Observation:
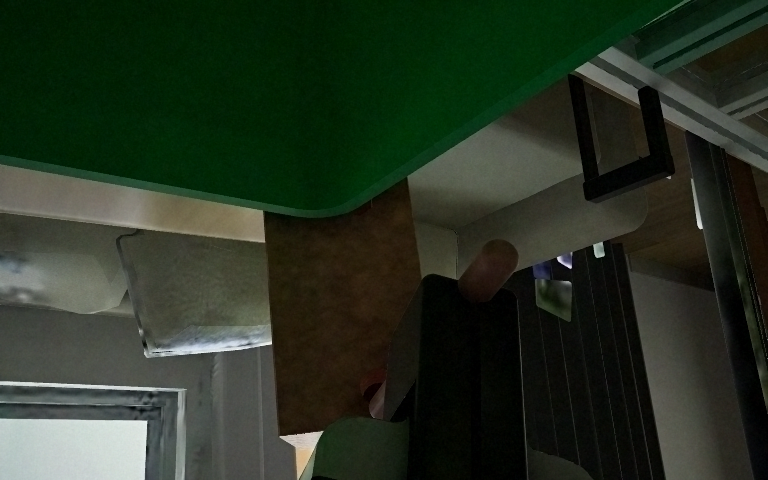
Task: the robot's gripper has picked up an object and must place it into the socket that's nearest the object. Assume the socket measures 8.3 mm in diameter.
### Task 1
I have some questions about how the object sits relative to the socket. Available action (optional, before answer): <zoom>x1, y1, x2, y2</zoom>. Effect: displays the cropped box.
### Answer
<zoom>290, 330, 440, 480</zoom>
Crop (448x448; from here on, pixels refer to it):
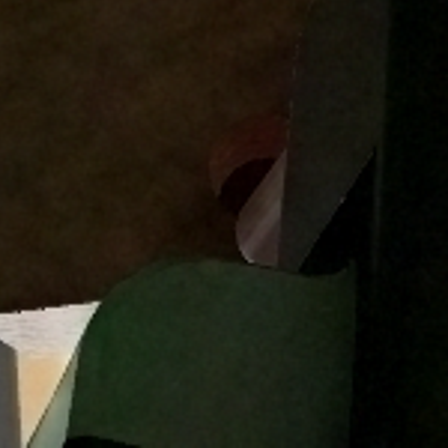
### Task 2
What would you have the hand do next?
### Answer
Swing the object's back end 16.2° to the left and 14.1° toward the bottom of the picture, pivoting on its leading end. Move the object 5.5 mm toward the top of the picture. Then slide it straight in.
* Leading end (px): (268, 241)
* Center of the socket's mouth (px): (265, 169)
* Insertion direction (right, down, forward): [0.00, 0.34, 0.94]
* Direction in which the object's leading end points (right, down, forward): [-0.28, 0.54, 0.79]
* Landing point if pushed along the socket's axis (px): (268, 243)
